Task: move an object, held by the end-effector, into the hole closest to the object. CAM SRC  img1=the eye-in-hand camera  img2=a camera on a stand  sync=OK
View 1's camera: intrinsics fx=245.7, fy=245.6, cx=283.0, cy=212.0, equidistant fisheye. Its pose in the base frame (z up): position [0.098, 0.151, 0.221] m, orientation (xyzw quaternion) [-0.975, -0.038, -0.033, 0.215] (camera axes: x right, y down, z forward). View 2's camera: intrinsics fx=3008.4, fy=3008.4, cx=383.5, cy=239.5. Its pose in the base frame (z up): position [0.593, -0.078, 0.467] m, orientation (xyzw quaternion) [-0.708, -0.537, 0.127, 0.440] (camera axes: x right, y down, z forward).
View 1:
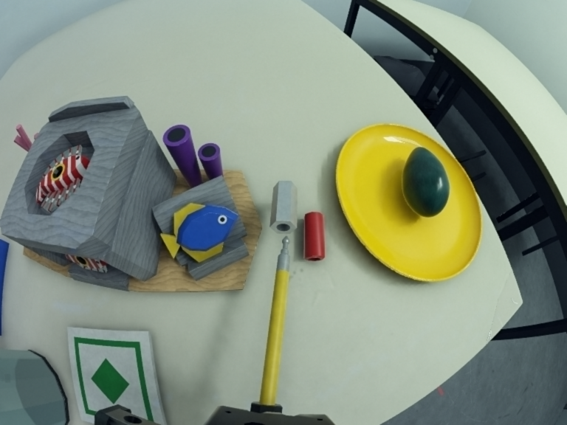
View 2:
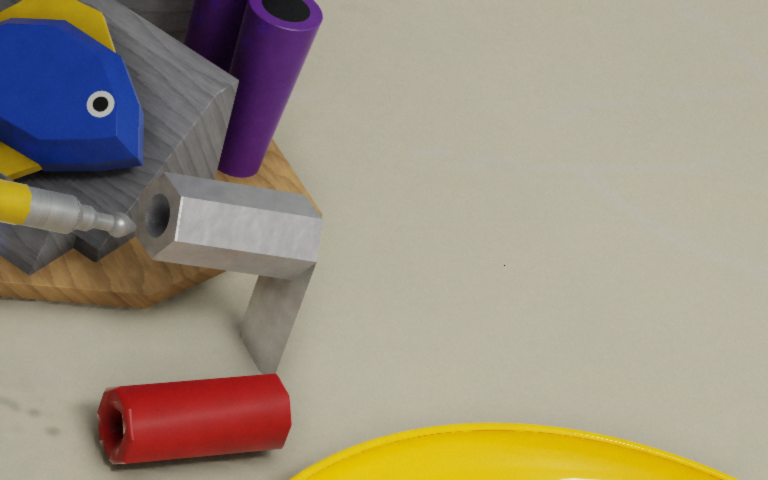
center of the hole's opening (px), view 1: (283, 227)
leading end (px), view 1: (286, 236)
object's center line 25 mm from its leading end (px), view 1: (283, 266)
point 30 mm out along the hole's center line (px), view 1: (281, 263)
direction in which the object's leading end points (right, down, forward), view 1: [0.10, -0.78, 0.61]
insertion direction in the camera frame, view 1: [0.04, -0.80, 0.60]
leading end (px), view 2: (134, 228)
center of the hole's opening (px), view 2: (157, 215)
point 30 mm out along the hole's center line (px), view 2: (47, 198)
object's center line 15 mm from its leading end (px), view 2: (79, 216)
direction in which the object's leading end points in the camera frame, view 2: [0.81, 0.17, 0.56]
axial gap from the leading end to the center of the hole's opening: 6.2 mm
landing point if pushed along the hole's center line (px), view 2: (157, 231)
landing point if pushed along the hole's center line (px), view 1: (286, 229)
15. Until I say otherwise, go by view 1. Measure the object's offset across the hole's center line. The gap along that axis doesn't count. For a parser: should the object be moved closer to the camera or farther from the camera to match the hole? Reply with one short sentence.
It should be moved closer to the camera.
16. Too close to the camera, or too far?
Too far.
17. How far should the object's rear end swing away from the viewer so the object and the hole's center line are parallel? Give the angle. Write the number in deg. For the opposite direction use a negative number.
1
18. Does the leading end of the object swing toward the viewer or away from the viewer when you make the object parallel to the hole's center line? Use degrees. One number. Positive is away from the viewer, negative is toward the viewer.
-1
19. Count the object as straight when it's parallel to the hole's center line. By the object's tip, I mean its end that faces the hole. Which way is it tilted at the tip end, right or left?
right
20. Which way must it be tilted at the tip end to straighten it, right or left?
left
